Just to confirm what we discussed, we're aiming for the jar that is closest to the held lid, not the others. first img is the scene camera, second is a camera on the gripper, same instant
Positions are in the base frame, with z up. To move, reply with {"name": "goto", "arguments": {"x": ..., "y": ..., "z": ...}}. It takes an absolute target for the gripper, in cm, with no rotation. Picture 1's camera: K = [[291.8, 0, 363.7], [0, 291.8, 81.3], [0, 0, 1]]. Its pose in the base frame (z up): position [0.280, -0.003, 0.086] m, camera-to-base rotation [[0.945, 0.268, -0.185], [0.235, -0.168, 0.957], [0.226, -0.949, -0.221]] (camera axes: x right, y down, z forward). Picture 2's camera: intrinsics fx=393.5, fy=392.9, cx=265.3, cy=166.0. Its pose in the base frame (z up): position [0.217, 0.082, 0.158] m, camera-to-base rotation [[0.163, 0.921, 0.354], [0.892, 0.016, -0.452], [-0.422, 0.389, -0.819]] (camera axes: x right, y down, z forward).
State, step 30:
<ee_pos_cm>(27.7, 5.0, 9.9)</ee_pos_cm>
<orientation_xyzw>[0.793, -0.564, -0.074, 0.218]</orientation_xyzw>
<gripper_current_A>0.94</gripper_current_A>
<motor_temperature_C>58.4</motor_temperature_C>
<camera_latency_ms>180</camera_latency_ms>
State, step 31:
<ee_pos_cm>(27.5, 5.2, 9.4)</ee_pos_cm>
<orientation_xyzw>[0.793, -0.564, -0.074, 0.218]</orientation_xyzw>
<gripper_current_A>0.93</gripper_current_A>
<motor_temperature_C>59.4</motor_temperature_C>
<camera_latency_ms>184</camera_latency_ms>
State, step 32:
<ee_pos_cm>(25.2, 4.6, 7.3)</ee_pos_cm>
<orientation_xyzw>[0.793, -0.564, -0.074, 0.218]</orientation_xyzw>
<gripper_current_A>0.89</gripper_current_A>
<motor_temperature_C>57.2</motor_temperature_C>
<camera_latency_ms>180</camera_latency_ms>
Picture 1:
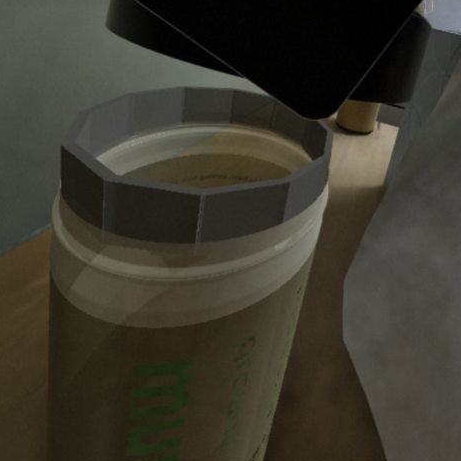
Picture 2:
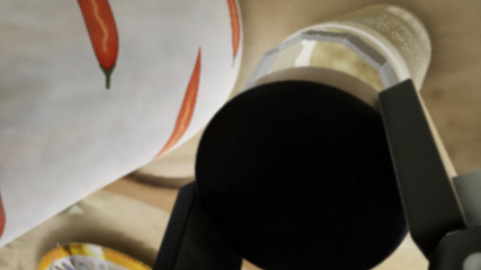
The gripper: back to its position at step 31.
{"name": "goto", "arguments": {"x": 27.5, "y": 5.2, "z": 9.4}}
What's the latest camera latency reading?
180 ms
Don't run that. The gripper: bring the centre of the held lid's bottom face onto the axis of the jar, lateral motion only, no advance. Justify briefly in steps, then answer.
Now at (25.2, 4.6, 7.3)
Move by (-0.9, -0.2, 0.0)
x: 25.2 - 0.9 = 24.3
y: 4.6 - 0.2 = 4.4
z: 7.3 + 0.0 = 7.3
=> {"name": "goto", "arguments": {"x": 24.3, "y": 4.4, "z": 7.3}}
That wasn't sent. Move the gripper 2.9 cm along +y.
{"name": "goto", "arguments": {"x": 25.2, "y": 7.5, "z": 7.3}}
